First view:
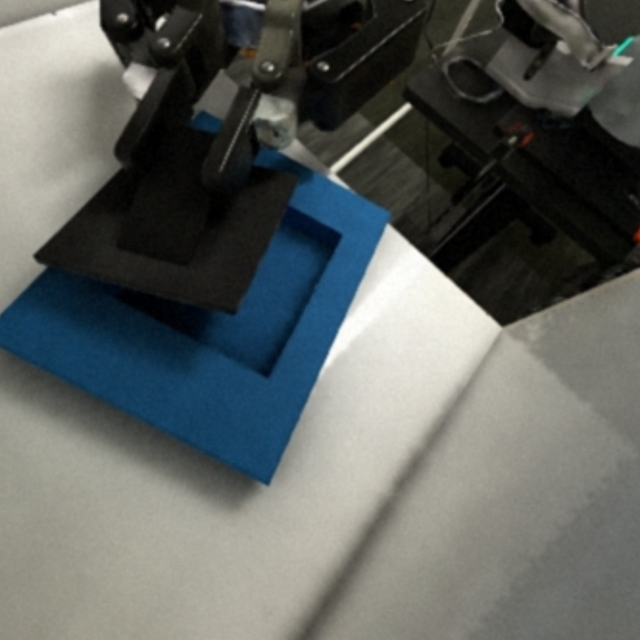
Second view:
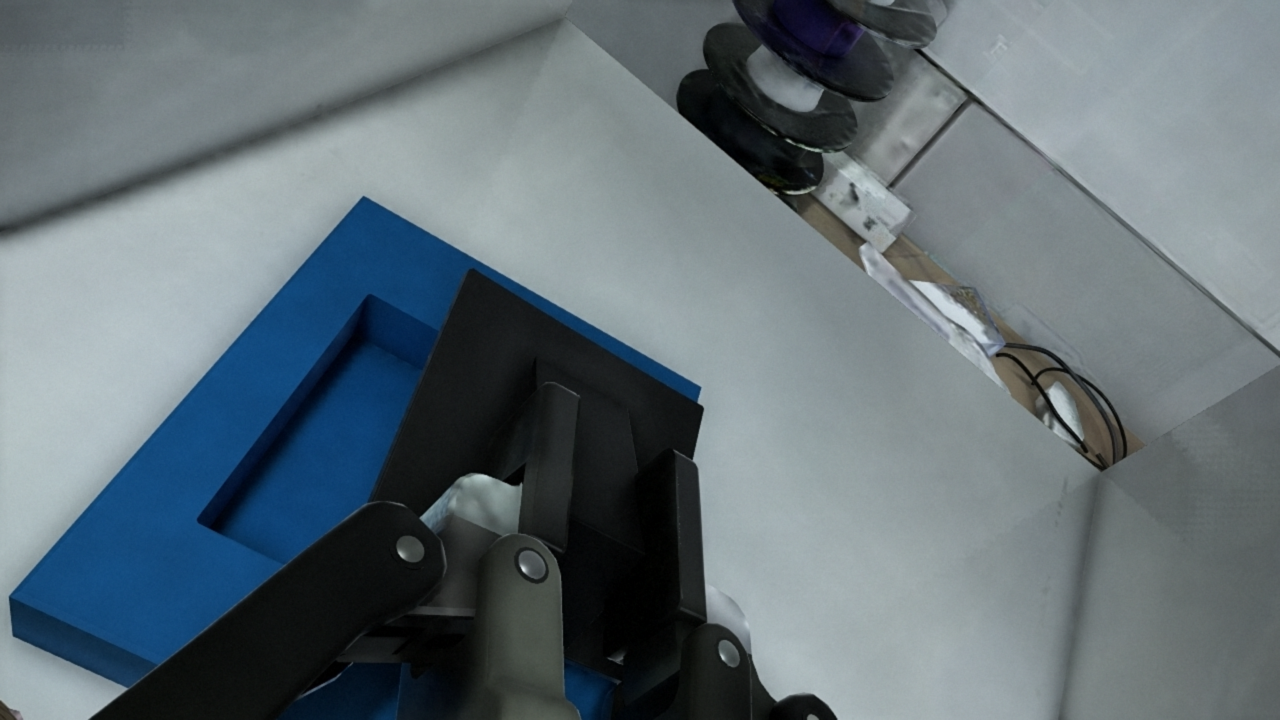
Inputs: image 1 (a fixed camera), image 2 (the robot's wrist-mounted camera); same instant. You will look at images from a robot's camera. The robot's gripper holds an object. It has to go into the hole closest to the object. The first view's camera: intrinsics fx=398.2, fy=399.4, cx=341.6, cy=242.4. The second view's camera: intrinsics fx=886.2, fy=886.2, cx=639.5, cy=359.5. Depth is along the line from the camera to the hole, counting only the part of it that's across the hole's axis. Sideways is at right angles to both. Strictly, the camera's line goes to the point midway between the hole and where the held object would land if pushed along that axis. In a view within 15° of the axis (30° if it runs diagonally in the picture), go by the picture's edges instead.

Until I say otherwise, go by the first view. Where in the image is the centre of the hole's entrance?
(236, 259)
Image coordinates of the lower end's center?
(187, 218)
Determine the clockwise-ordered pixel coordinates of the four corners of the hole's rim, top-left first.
(210, 162), (343, 234), (268, 378), (99, 290)
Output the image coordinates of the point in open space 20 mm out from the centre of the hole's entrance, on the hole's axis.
(238, 235)
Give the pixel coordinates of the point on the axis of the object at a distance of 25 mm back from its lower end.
(174, 163)
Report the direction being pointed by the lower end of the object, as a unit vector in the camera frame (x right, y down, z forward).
[-0.13, 0.66, 0.74]
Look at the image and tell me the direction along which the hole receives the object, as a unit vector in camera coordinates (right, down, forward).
[-0.27, 0.45, 0.85]
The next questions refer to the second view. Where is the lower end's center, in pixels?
(545, 477)
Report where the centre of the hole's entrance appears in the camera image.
(436, 466)
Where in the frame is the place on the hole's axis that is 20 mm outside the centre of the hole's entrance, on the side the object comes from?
(465, 417)
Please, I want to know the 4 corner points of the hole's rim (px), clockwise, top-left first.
(369, 292), (613, 426), (519, 679), (194, 521)
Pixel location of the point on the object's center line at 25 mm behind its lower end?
(612, 446)
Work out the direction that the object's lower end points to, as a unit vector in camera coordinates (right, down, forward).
[-0.59, 0.34, 0.74]
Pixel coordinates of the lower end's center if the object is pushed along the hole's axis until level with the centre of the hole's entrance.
(522, 508)
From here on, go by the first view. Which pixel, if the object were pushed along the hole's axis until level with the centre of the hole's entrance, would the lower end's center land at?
(189, 235)
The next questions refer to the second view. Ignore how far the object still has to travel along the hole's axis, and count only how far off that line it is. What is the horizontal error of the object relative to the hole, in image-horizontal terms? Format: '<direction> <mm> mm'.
right 20.5 mm
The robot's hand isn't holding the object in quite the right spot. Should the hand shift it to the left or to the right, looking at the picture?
It should shift it to the left.
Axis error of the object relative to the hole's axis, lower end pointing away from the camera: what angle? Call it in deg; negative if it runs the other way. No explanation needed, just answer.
7.7
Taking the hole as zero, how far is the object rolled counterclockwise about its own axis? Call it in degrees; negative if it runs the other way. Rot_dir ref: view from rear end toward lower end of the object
8.6
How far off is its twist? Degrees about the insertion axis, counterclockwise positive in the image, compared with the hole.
+8.6
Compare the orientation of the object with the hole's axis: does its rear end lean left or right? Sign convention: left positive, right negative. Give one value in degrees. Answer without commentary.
-14.0
